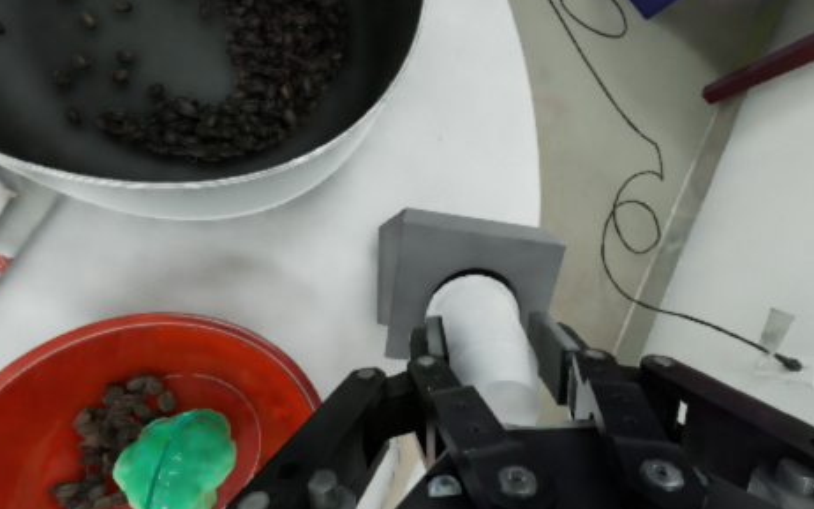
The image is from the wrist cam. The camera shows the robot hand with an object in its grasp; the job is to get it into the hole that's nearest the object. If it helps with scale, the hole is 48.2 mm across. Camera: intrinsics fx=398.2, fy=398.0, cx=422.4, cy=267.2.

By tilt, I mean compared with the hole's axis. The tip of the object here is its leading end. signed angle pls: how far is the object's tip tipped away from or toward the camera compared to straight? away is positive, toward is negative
-2.7°

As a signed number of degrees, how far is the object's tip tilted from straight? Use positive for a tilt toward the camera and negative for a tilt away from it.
+2.7°
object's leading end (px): [471, 317]
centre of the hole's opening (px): [474, 312]
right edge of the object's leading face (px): [516, 305]
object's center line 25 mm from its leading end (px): [480, 343]
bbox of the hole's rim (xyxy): [428, 268, 521, 353]
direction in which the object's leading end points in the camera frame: [-0.04, -0.36, 0.93]
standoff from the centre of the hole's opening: 2.6 mm
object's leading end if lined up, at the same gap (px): [475, 314]
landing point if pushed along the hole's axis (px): [471, 315]
